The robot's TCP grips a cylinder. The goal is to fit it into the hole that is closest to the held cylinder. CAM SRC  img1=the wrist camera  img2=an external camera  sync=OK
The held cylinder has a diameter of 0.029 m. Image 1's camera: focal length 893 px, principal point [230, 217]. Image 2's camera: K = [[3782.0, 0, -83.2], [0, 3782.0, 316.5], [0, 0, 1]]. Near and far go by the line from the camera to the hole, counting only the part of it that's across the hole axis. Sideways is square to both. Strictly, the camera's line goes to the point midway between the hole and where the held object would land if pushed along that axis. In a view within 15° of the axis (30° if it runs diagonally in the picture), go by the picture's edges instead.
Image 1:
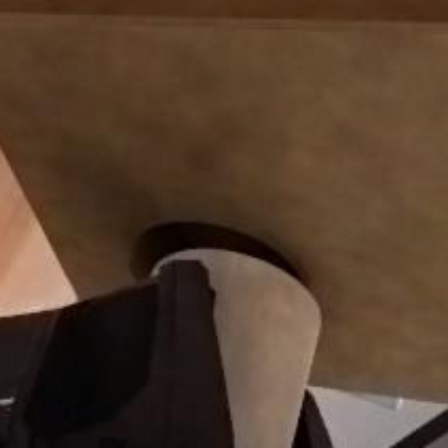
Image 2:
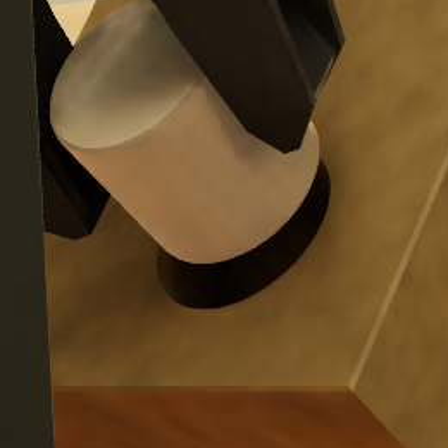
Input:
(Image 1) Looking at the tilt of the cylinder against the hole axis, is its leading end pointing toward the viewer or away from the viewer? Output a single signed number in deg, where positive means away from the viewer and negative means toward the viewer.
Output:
-2
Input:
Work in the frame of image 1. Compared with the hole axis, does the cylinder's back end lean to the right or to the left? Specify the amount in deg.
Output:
left, 1°
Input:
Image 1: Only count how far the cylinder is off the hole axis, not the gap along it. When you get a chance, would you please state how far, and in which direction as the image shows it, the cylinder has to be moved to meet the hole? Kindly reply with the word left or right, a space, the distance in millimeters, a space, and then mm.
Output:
left 4.3 mm
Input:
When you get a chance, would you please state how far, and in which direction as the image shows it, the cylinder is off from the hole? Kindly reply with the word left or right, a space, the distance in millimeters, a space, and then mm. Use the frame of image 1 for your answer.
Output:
right 4.3 mm
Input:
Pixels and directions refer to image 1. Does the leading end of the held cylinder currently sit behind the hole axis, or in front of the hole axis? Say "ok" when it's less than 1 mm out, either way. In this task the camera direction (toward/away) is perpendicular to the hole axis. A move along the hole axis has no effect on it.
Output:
in front
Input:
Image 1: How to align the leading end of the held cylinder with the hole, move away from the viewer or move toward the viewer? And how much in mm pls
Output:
away, 1.8 mm
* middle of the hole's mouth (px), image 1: [214, 279]
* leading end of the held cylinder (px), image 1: [236, 298]
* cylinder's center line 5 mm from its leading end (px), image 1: [228, 323]
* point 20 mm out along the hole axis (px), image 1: [183, 383]
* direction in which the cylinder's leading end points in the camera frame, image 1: [0.26, -0.78, 0.57]
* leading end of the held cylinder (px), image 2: [239, 186]
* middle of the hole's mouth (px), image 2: [242, 225]
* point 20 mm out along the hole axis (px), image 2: [168, 145]
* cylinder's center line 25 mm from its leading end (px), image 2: [147, 88]
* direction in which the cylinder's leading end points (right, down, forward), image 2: [0.58, 0.55, 0.60]
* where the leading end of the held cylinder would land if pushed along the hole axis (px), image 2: [251, 200]
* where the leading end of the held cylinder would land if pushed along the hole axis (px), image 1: [241, 280]
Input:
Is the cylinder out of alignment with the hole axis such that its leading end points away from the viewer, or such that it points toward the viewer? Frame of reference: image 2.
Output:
away
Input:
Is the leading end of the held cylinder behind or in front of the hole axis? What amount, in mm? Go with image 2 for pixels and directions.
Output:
behind, 3.0 mm
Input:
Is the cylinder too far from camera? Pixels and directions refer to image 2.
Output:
Yes
